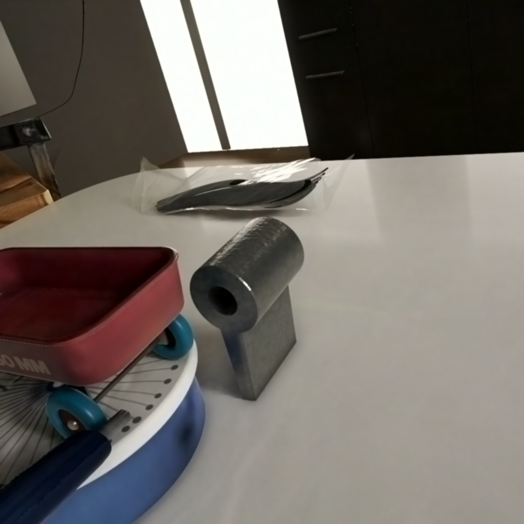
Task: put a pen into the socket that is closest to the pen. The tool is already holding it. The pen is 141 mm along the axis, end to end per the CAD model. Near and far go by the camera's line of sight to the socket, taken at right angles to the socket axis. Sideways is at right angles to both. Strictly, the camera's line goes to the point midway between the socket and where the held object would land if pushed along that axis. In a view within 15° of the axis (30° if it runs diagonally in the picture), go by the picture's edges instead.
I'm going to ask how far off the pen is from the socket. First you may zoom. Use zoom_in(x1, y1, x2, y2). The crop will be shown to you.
zoom_in(30, 204, 350, 524)
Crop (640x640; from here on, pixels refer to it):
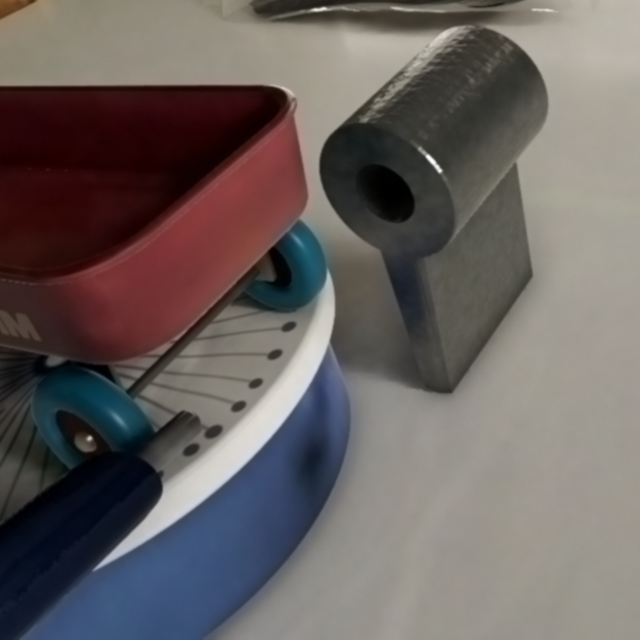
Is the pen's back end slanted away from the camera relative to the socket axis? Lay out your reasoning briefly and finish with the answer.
Leading end at (195, 418)
20 mm back along its center line: (82, 516)
If it were straight, that would be at (89, 533)
The difference has a component of 5.8 px toward the camera
At about 3.1 px/mm, that's 5.8 / 3.1 = 1.9 mm
Its back end leans asin(1.9 / 20) = 5° that way, so its leading end points away from the camera
Final answer: No
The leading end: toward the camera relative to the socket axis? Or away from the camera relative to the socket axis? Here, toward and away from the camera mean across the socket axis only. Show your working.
Leading end at (195, 418), socket at (385, 193)
Gap along the axis ≈ 54.3 mm
Pushed straight in, it lands at (399, 196)
Its miss has a component of 7.5 px toward the camera
Scale that way ≈ 3.82 px/mm
Offset = 7.5 / 3.82 = 2.0 mm
Final answer: Toward
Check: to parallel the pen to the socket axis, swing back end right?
Yes
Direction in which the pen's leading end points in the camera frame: [0.49, -0.38, 0.79]
